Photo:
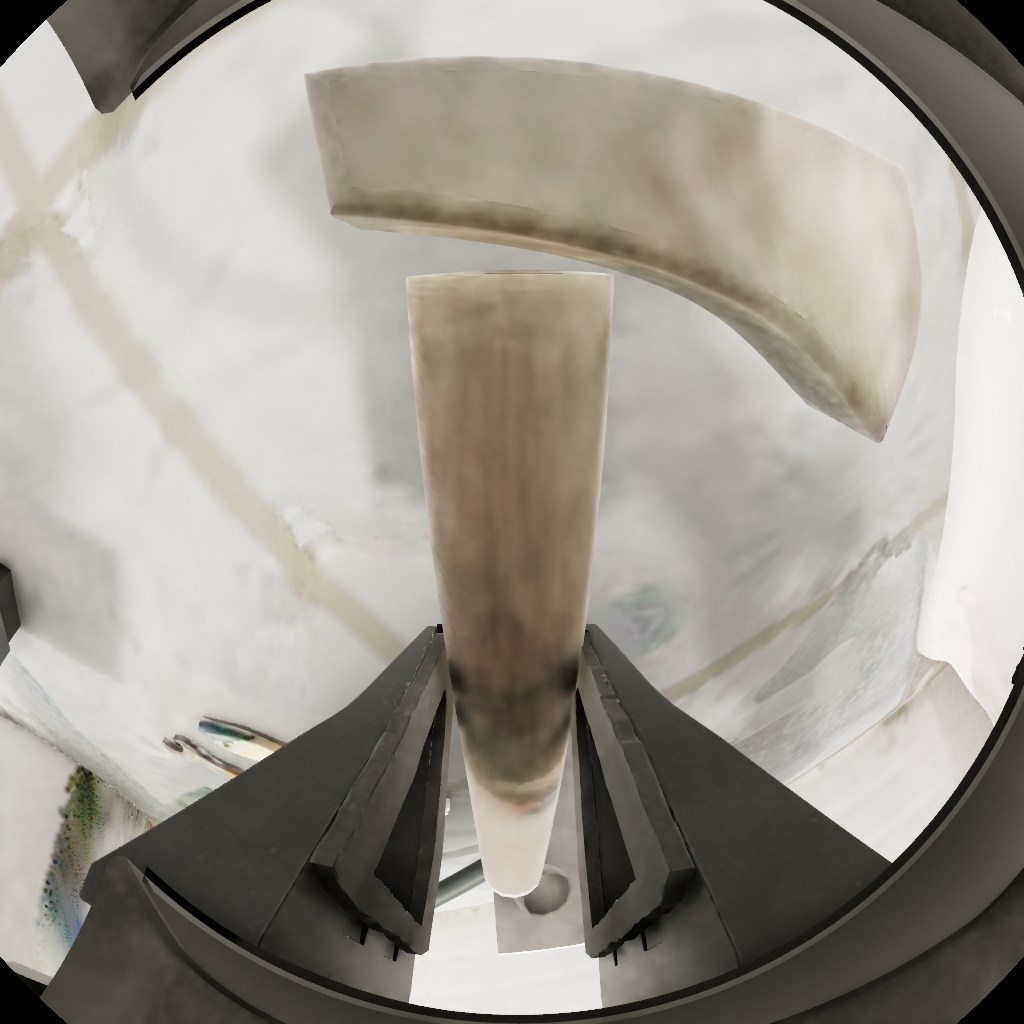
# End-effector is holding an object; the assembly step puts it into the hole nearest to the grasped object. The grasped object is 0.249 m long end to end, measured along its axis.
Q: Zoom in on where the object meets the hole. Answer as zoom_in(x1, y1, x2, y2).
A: zoom_in(400, 740, 630, 970)
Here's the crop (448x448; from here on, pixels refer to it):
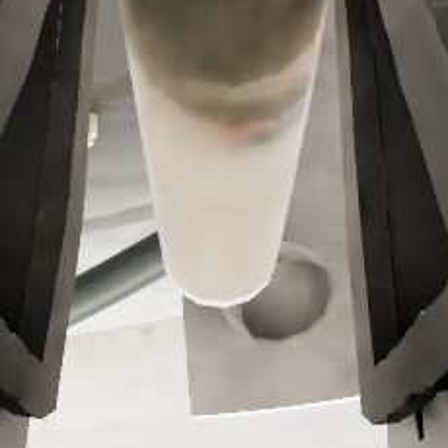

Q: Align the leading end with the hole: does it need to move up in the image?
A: No

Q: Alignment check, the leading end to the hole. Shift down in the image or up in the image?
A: Down

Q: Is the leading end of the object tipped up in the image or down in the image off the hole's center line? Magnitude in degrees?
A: Down, 2°

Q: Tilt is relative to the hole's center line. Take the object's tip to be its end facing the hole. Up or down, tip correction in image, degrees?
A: Up 2°

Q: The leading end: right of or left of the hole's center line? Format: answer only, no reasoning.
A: Left

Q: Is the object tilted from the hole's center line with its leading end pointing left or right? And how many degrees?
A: Left, 12°
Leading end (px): (220, 258)
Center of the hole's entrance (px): (274, 290)
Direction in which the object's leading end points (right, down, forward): [0.03, 0.86, 0.50]
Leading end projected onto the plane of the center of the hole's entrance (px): (233, 268)
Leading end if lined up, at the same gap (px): (262, 280)
